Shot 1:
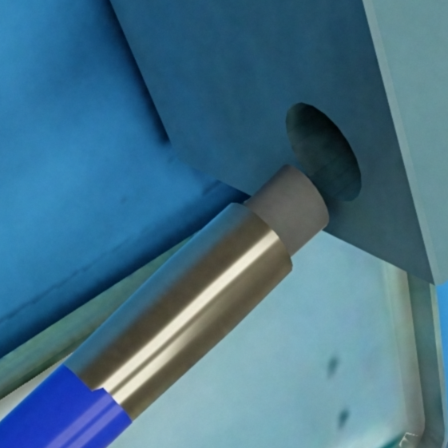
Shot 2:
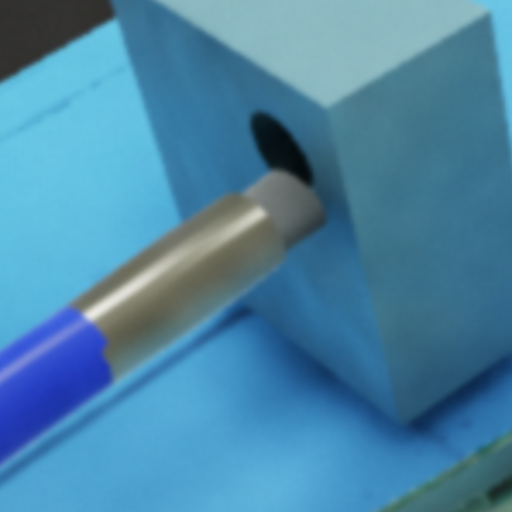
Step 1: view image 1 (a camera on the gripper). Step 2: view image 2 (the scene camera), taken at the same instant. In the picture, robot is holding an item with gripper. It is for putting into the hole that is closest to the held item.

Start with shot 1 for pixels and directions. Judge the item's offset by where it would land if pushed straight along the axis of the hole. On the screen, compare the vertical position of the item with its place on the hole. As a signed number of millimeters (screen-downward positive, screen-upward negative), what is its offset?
+2 mm
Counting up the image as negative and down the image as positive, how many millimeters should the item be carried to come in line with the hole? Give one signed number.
-2 mm
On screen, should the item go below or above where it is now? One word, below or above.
above
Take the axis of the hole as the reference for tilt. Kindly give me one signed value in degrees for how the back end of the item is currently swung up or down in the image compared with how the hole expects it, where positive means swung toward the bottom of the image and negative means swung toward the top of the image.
+6°
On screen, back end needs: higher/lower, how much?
Higher, 6°
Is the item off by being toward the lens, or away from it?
Away from the lens, 4 mm.
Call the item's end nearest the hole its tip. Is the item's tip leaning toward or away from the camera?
It's leaning toward the camera.
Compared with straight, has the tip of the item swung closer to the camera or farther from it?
closer
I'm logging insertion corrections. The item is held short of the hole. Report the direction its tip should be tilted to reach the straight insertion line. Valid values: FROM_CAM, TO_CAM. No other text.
FROM_CAM
